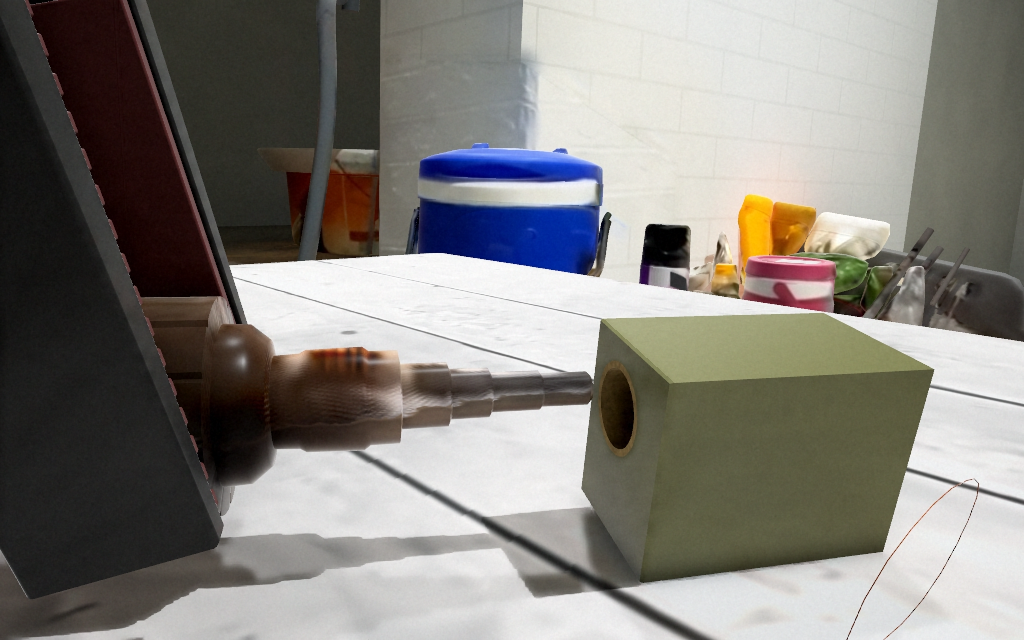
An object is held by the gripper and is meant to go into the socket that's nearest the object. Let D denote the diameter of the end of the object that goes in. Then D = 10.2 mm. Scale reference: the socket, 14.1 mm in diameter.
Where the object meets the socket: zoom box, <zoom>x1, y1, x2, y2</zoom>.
<zoom>390, 260, 650, 520</zoom>
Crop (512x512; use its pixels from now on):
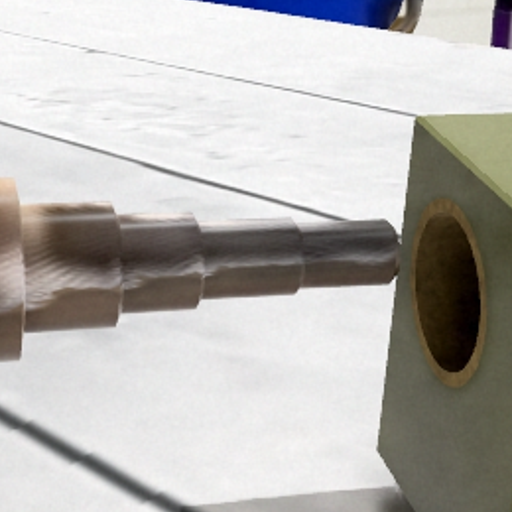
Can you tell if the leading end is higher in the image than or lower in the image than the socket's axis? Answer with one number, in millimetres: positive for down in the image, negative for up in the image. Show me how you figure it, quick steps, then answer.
Leading end at [392, 251], socket at [446, 291]
Gap along the axis ≈ 4.6 mm
Pushed straight in, it lands at [441, 248]
Its miss has a component of 43.3 px up in the image
Scale that way ≈ 11.44 px/mm
Offset = 43.3 / 11.44 = 3.8 mm
Final answer: -3.8
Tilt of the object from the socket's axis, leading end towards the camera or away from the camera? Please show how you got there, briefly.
If it were straight, the object would be seen about 69° from end-on
It's seen about 72° from end-on
Its rear end leans 72 - 69 = 3° away from the camera, so its leading end points towards the camera
Final answer: towards
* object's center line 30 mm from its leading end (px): [47, 267]
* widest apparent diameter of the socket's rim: 161 px
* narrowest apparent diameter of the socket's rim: 64 px
